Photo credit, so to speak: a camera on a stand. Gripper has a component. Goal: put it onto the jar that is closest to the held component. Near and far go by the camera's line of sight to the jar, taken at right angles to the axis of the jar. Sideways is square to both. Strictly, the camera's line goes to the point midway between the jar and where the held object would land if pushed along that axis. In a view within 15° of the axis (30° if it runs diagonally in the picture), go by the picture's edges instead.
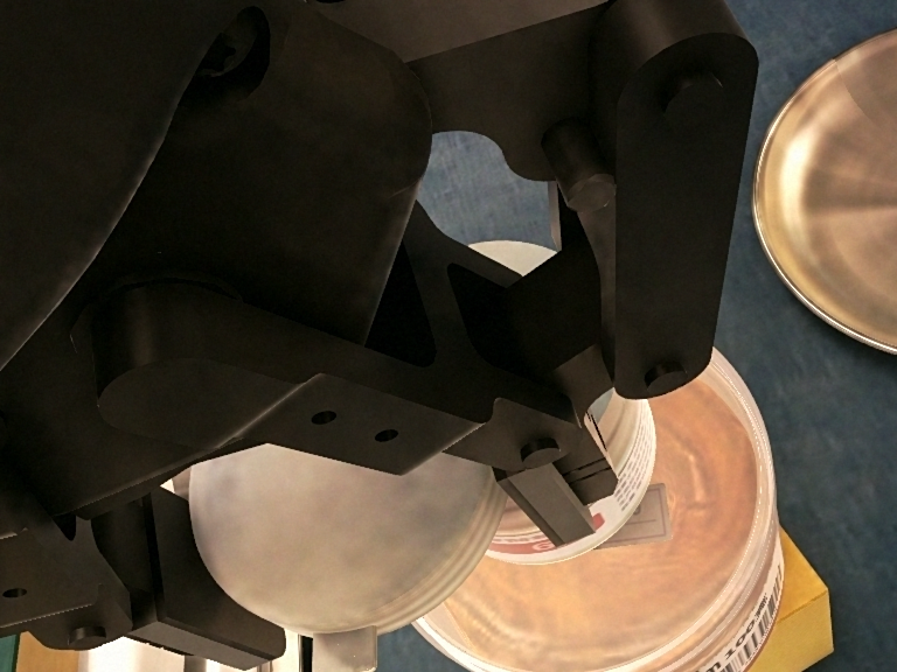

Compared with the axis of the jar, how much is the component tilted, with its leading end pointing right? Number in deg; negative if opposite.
1.3

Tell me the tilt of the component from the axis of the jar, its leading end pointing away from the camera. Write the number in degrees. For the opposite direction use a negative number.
-1.0

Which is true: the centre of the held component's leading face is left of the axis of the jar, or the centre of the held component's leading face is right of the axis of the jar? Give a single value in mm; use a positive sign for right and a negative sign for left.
-28.1

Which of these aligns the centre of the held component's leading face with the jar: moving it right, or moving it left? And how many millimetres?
28.1 mm right

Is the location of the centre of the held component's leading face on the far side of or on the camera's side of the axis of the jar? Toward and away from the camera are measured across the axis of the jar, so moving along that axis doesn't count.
Camera's side

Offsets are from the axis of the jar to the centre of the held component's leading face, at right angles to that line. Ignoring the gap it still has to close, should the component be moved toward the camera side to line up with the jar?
No

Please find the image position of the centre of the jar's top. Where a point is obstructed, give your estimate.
(479, 360)

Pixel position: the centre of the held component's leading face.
(359, 479)

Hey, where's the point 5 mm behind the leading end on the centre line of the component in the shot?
(346, 469)

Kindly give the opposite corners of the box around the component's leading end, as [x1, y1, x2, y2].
[218, 337, 511, 641]

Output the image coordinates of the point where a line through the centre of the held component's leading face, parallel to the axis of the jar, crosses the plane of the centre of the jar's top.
(369, 488)
